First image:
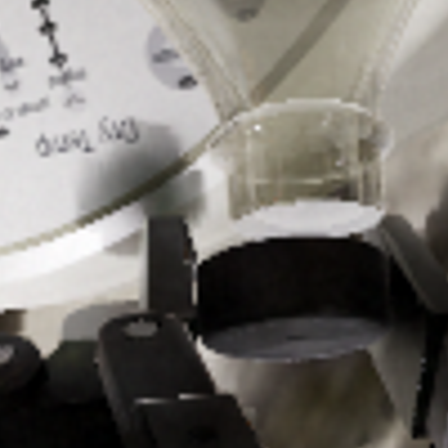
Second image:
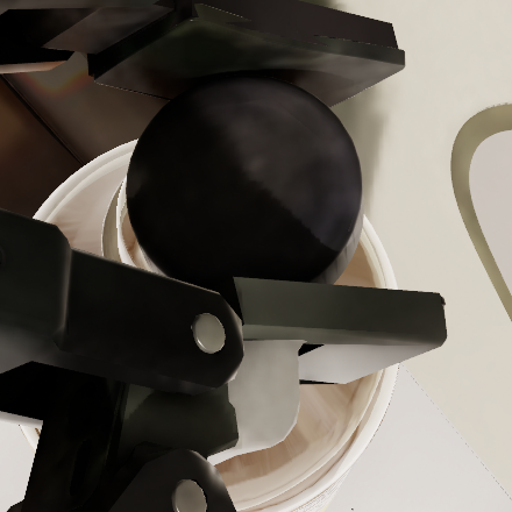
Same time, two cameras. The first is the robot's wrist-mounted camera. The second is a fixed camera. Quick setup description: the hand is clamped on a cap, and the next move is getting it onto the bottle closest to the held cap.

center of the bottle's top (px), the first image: (307, 223)
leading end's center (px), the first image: (291, 268)
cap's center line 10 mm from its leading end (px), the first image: (295, 329)
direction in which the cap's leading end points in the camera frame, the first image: [-0.02, -0.92, 0.40]
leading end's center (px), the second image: (248, 209)
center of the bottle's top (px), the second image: (207, 211)
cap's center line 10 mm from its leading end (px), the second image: (243, 187)
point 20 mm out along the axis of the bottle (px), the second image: (210, 161)
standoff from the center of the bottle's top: 5.8 mm
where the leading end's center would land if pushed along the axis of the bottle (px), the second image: (246, 222)
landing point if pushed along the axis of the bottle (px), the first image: (288, 232)

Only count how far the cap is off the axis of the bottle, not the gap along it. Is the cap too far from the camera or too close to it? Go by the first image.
Too far from the camera, by 4.6 mm.

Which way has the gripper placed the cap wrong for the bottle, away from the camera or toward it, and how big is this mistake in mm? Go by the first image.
Away from the camera, 4.6 mm.

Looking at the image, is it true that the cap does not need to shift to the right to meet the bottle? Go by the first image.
No

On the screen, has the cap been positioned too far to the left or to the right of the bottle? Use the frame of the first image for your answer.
It has been positioned too far to the left.

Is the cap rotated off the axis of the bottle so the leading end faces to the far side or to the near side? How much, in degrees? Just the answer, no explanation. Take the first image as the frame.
6 degrees to the far side

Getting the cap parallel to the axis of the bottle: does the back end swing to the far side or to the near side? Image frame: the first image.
far side

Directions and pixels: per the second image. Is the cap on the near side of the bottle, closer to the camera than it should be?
Yes

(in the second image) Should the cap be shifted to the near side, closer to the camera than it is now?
No

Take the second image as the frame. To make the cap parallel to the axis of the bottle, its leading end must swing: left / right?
left

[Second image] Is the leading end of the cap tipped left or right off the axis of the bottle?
right

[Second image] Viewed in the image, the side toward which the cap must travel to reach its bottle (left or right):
Left
